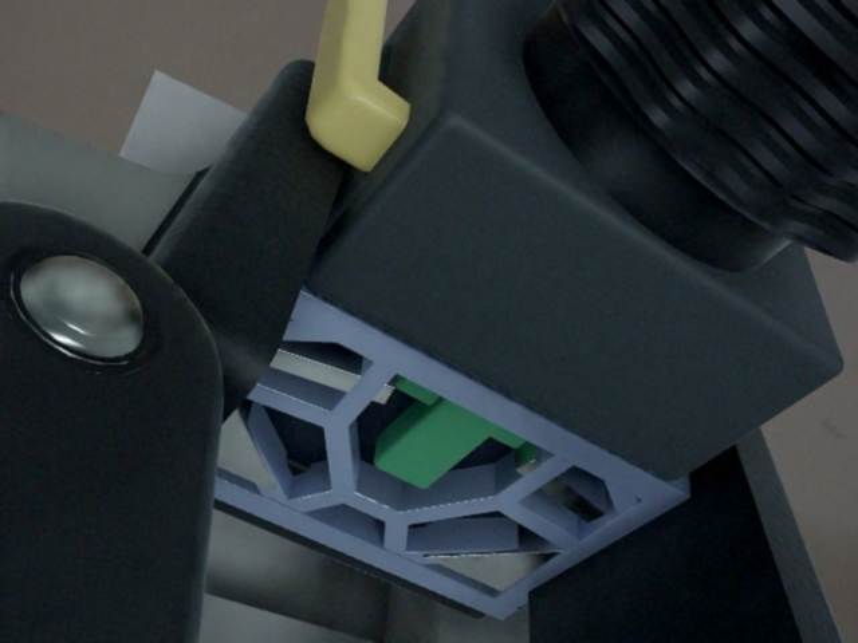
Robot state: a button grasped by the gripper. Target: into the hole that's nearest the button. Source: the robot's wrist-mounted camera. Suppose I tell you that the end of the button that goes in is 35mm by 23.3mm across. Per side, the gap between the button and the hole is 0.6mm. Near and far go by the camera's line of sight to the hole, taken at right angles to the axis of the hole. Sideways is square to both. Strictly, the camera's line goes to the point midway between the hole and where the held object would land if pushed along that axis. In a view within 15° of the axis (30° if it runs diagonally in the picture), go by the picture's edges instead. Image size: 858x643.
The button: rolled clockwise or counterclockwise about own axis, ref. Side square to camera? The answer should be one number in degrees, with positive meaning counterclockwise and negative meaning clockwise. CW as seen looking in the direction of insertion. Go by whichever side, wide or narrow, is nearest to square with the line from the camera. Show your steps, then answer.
Across its leading end, its midline runs from (149, 367) to (482, 523)
Square to the camera, that would run from (194, 311) to (462, 591)
So it's rolled about 28° counterclockwise
Answer: 28
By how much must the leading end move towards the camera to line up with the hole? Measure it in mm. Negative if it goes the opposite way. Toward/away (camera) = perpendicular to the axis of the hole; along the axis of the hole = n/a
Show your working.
Leading end at (328, 450), hole at (287, 489)
Gap along the axis ≈ 9.9 mm
Pushed straight in, it lands at (285, 492)
Its miss has a component of 3.8 px towards the camera
Scale that way ≈ 8.87 px/mm
Offset = 3.8 / 8.87 = 0.4 mm
Answer: -0.4
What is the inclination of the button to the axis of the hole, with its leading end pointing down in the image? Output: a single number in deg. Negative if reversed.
0
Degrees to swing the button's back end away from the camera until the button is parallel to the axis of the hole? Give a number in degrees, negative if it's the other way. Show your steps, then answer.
Leading end at (328, 450)
50 mm back along its center line: (754, 39)
If it were straight, that would be at (723, 70)
The difference has a component of 53.3 px away from the camera
At about 7.14 px/mm, that's 53.3 / 7.14 = 7.5 mm
Its back end leans asin(7.5 / 50) = 9° that way, so its leading end points towards the camera
Answer: -9
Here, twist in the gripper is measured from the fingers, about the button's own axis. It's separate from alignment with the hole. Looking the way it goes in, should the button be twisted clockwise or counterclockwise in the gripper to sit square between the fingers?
It should be twisted clockwise in the gripper.
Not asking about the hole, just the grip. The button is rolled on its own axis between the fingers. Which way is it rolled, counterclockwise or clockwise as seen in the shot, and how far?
Counterclockwise, 8°
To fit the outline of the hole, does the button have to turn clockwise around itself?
No
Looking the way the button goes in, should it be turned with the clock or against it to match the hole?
Against it
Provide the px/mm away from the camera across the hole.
8.8
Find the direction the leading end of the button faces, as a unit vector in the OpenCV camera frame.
[-0.57, 0.57, 0.59]
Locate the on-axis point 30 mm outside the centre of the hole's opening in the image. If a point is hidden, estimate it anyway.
(443, 339)
